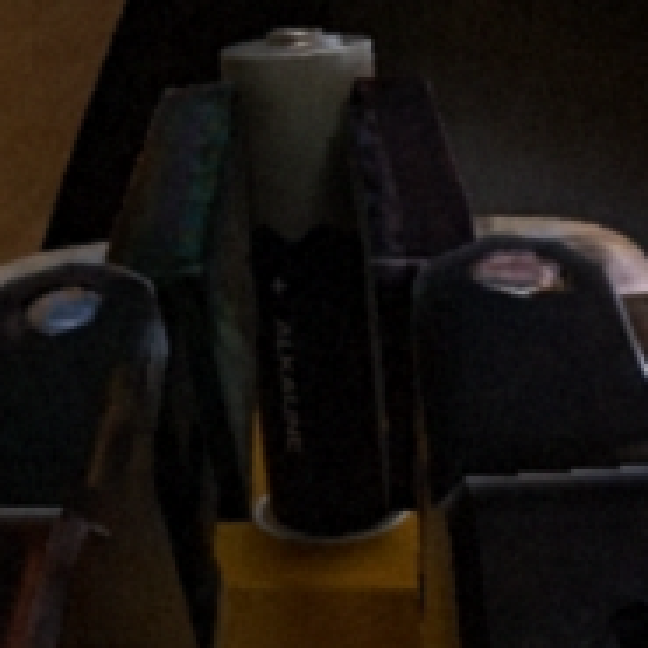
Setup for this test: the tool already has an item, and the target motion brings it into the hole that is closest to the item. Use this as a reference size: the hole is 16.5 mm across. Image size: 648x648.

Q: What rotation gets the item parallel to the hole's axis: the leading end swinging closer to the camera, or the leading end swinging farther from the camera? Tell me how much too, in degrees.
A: Closer, 5°
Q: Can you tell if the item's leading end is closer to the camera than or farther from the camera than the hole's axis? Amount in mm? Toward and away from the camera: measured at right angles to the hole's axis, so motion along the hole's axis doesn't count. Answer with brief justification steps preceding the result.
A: Leading end at [333, 503], hole at [332, 506]
Gap along the axis ≈ 2.6 mm
Pushed straight in, it lands at [335, 524]
Its miss has a component of 19.0 px closer to the camera
Scale that way ≈ 3.89 px/mm
Offset = 19.0 / 3.89 = 4.9 mm
=> Closer, 4.9 mm
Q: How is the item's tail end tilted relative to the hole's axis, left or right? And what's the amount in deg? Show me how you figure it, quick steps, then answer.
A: Leading end at [333, 503]
50 mm back along its center line: [294, 34]
If it were straight, that would be at [298, 31]
The difference has a component of 4.0 px left
At about 10.59 px/mm, that's 4.0 / 10.59 = 0.4 mm
Its tail end leans asin(0.4 / 50) = 0° that way
=> 0°
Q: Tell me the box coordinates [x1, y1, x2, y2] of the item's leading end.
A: [269, 472, 397, 538]
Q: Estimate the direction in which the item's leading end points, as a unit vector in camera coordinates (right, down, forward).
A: [0.05, 0.89, 0.45]
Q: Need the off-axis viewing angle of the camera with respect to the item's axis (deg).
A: 60°
